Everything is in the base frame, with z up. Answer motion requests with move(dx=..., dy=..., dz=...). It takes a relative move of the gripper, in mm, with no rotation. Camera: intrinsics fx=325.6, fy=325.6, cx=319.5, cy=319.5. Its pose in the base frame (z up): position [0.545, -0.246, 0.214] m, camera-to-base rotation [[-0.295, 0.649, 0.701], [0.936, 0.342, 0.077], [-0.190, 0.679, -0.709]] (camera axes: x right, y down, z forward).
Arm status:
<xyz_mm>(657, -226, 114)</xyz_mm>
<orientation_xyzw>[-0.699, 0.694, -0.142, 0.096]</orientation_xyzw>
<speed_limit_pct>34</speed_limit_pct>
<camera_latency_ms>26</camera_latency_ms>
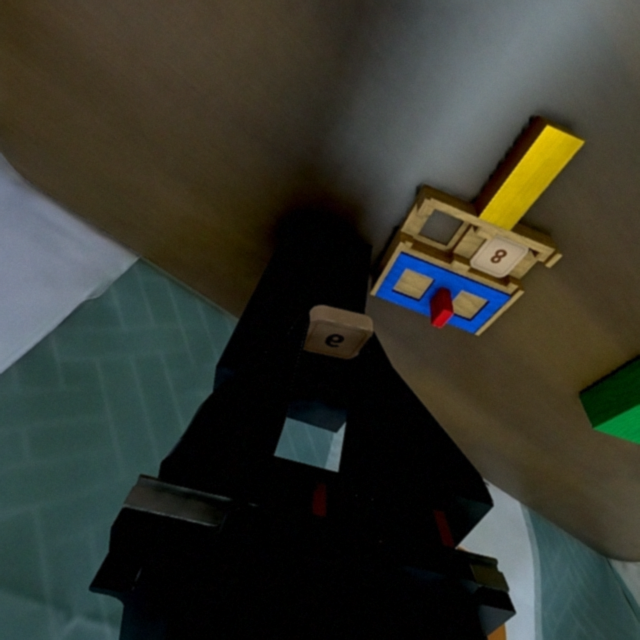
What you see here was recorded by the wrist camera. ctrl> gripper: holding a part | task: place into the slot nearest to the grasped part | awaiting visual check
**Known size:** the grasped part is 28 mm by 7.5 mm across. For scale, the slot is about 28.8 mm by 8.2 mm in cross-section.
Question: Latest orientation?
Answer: [-0.699, 0.694, -0.142, 0.096]
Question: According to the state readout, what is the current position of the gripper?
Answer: (657, -226, 114)
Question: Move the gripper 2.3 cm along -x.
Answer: move(dx=-23, dy=0, dz=0)
